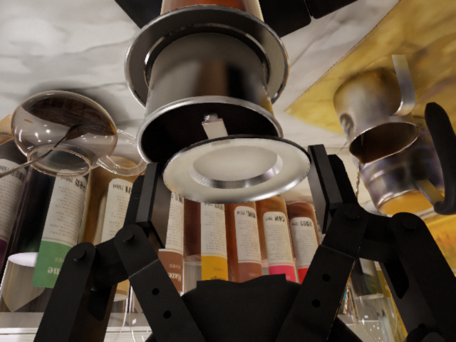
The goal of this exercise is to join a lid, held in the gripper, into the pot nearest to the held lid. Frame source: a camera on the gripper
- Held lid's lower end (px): (234, 159)
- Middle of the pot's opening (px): (210, 148)
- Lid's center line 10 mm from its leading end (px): (236, 177)
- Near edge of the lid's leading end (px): (235, 135)
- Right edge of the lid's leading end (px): (278, 156)
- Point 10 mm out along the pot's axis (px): (211, 165)
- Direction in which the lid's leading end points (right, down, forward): [-0.07, -0.89, 0.45]
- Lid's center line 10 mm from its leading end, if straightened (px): (236, 177)
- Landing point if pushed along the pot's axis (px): (233, 146)
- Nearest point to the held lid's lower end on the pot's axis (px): (211, 162)

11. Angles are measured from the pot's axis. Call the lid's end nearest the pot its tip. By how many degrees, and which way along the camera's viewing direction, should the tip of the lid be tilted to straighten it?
3° away from the camera

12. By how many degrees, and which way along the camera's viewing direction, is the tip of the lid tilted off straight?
3° toward the camera
